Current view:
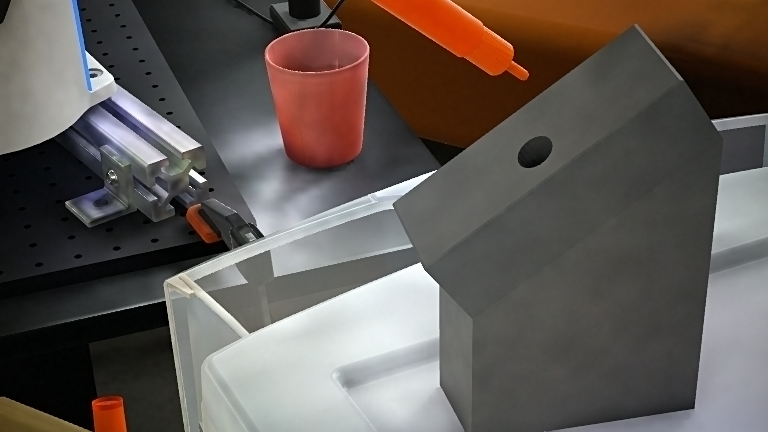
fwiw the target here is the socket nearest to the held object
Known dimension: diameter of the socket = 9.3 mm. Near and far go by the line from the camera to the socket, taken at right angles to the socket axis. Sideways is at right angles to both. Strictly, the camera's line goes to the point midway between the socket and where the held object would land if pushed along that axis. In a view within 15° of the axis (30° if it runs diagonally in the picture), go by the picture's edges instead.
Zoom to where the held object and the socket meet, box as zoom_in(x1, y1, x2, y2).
zoom_in(360, 0, 650, 290)
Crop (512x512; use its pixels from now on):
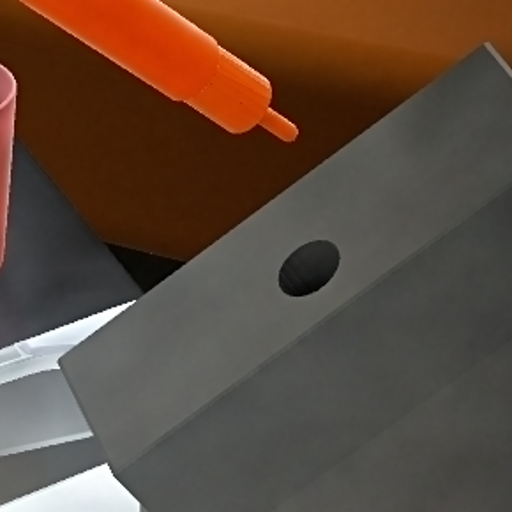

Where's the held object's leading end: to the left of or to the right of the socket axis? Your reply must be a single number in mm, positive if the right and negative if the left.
9.2

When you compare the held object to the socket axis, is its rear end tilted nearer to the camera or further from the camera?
Nearer

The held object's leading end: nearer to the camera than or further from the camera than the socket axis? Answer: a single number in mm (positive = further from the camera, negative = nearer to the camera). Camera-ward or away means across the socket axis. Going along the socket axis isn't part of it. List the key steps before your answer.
Leading end at [294, 136], socket at [308, 268]
Gap along the axis ≈ 17.8 mm
Pushed straight in, it lands at [358, 218]
Its miss has a component of 8.7 px further from the camera
Scale that way ≈ 4.94 px/mm
Offset = 8.7 / 4.94 = 1.8 mm
So: 1.8

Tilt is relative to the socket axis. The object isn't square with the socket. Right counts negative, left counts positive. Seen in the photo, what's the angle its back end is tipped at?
14°

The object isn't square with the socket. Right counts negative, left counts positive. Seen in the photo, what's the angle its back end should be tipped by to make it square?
-14°

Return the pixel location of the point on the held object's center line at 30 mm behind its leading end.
[139, 31]
